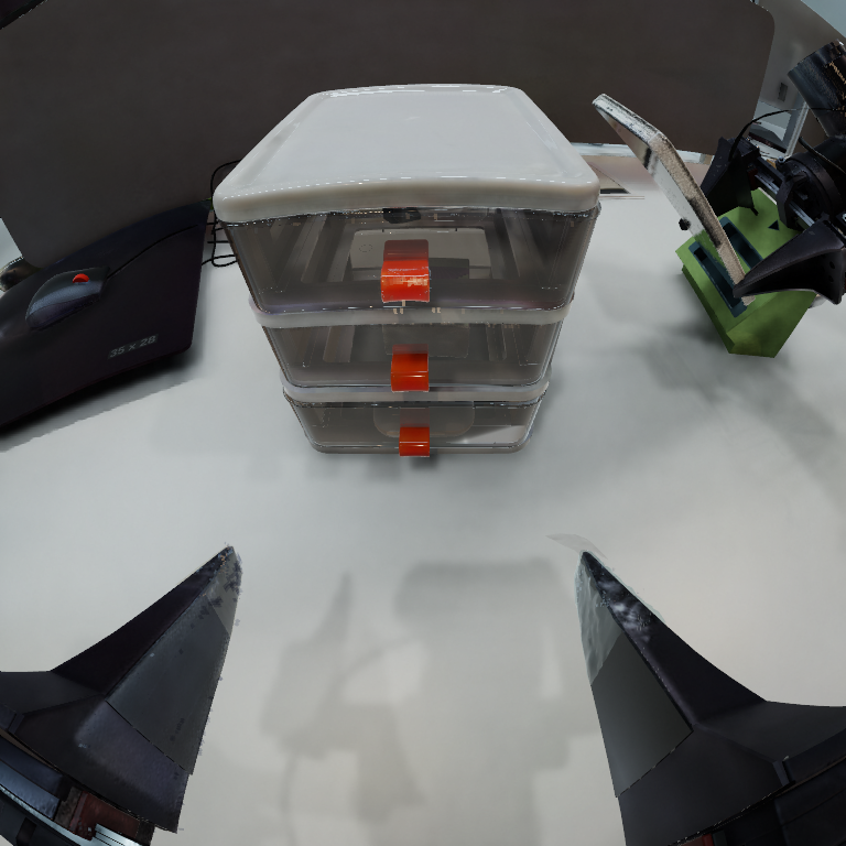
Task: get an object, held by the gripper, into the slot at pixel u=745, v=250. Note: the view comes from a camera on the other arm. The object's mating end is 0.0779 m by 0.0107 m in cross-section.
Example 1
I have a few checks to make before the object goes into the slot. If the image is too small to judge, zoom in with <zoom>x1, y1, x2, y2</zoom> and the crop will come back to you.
<zoom>506, 80, 846, 420</zoom>
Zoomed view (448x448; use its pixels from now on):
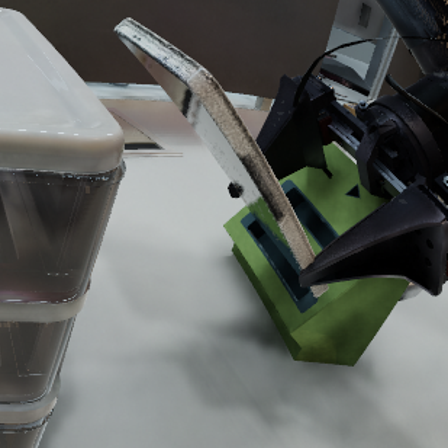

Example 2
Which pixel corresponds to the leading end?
(291, 252)

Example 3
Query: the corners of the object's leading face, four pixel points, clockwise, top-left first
(256, 220), (267, 211), (328, 289), (315, 298)

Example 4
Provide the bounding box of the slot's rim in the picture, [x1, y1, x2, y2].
[282, 186, 353, 268]

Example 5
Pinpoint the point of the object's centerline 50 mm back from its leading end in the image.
(263, 202)

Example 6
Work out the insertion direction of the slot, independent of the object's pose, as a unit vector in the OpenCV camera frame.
[0.86, 0.31, 0.41]

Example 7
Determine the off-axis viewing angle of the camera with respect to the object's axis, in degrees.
37°

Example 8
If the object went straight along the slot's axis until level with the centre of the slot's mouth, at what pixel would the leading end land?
(305, 271)

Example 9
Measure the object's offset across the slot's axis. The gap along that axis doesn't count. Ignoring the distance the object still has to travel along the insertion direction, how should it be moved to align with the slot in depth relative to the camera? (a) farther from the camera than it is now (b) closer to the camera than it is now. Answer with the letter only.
a

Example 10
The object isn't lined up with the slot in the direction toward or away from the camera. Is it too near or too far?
Too near

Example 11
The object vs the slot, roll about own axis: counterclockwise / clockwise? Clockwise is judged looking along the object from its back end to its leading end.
Counterclockwise

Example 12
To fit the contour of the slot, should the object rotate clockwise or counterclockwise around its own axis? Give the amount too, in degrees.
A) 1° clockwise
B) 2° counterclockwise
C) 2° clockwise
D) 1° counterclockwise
C

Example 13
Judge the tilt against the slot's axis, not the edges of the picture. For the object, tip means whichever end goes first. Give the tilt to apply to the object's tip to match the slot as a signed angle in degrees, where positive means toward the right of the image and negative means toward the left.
+7°

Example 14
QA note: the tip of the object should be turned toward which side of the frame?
Right

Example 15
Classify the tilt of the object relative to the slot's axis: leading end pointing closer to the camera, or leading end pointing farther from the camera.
Farther

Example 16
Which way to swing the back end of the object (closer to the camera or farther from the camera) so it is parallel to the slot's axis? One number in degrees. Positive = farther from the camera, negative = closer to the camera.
6
